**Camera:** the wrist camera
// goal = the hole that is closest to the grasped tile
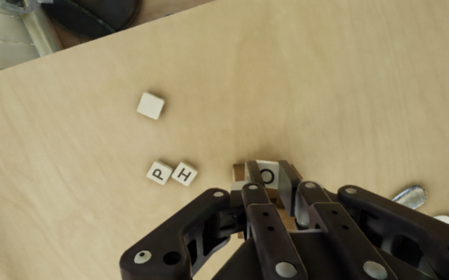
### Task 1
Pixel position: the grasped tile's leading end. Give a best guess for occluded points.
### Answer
[266, 186]

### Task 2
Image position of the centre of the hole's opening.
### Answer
[263, 200]

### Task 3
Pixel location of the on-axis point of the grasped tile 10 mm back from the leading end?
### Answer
[266, 173]

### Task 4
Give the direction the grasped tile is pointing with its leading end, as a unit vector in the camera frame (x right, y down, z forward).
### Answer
[0.01, 0.95, 0.30]

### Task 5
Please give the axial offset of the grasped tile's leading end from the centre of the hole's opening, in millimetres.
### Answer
8.6

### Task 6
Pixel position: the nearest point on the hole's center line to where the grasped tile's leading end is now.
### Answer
[264, 189]

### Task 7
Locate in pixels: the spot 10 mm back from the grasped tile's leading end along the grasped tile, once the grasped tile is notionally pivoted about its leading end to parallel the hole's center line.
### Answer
[266, 173]

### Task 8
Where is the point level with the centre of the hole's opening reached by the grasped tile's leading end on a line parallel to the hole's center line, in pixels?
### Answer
[265, 197]

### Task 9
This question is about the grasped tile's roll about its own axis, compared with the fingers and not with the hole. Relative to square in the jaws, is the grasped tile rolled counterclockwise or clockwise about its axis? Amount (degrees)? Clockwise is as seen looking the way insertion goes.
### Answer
17° clockwise

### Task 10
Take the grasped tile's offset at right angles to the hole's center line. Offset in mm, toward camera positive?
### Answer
-4.6 mm

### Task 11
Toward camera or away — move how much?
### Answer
4.6 mm toward the camera.

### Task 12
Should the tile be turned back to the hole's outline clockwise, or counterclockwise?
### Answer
counterclockwise
